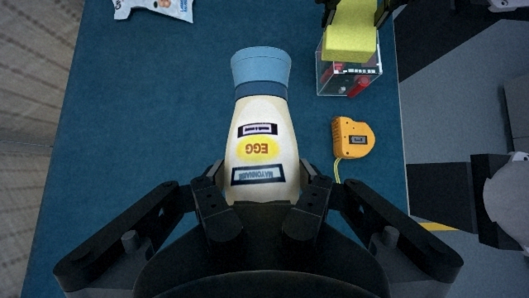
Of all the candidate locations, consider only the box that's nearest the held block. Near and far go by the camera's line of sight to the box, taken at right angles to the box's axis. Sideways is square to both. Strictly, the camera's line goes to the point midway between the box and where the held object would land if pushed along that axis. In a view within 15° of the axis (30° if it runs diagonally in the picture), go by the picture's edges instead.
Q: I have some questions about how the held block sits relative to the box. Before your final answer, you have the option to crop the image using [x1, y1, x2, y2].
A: [240, 0, 390, 150]
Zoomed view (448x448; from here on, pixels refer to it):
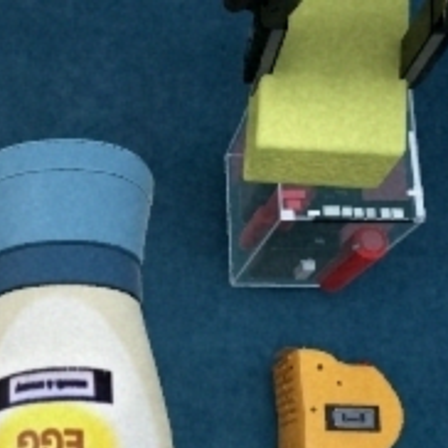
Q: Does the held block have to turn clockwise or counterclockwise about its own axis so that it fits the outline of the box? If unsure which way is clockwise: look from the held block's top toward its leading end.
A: Counterclockwise
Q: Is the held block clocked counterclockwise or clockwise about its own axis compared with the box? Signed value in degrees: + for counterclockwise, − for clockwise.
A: -7
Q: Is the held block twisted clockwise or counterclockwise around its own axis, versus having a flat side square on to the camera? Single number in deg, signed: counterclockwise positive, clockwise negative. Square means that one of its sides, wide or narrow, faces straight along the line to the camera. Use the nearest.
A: 19
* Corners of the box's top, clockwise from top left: x=270, y=51, x=409, y=55, x=426, y=224, x=280, y=222
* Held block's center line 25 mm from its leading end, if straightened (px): x=339, y=65
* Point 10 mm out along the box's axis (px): x=358, y=121
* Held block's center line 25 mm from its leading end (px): x=333, y=64
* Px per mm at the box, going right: 1.8
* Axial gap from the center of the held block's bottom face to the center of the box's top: 4.4 mm
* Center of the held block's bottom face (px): x=312, y=107
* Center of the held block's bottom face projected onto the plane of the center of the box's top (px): x=308, y=114
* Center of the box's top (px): x=347, y=136
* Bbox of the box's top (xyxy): [270, 51, 426, 224]
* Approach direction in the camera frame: [-0.02, 0.13, 0.99]
